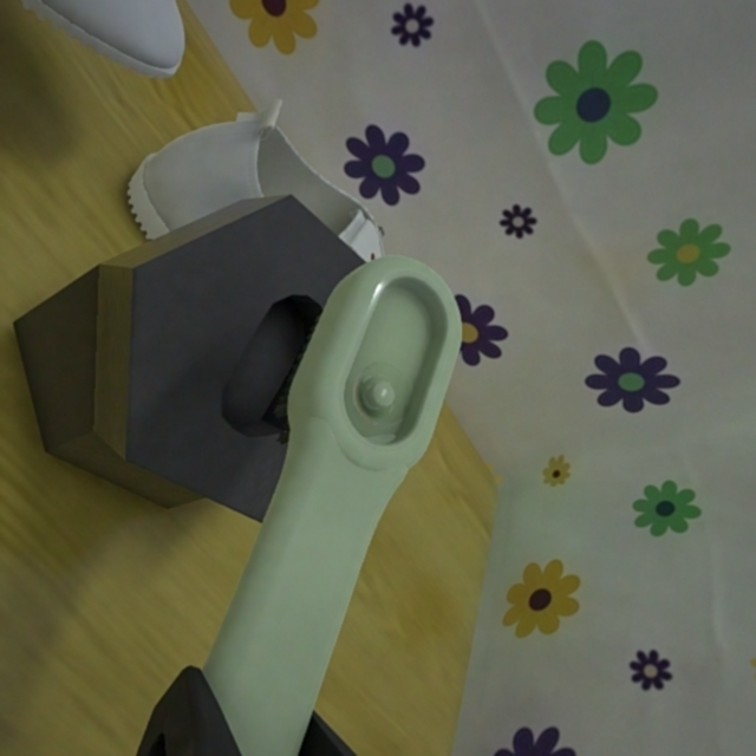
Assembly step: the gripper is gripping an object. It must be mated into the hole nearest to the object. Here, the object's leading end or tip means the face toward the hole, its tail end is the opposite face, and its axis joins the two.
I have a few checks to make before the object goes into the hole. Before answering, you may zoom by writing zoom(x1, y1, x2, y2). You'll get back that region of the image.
zoom(120, 230, 440, 550)
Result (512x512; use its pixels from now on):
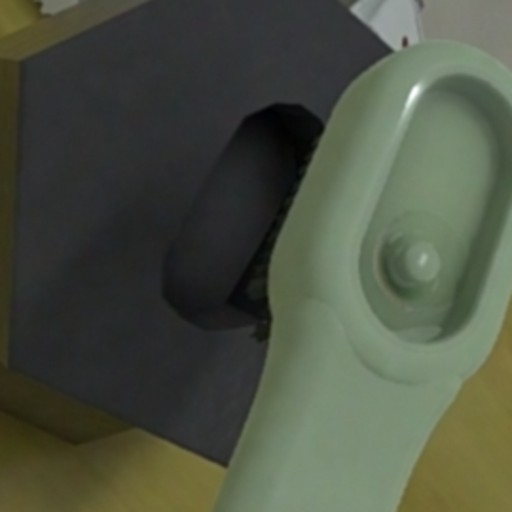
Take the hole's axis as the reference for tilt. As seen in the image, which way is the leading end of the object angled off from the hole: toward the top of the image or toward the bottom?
bottom
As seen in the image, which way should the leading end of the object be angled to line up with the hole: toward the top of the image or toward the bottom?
top
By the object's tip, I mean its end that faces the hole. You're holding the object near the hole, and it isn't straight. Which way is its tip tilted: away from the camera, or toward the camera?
away
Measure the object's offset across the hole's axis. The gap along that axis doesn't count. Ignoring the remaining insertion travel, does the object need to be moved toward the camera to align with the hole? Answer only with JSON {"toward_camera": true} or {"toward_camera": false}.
{"toward_camera": false}
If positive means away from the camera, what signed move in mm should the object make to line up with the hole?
+2.9 mm
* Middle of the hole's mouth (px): (255, 217)
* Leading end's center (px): (336, 247)
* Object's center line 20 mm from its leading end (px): (385, 227)
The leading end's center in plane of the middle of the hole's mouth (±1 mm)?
No
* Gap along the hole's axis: 39.7 mm
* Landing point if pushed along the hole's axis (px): (244, 216)
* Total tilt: 21.8 degrees
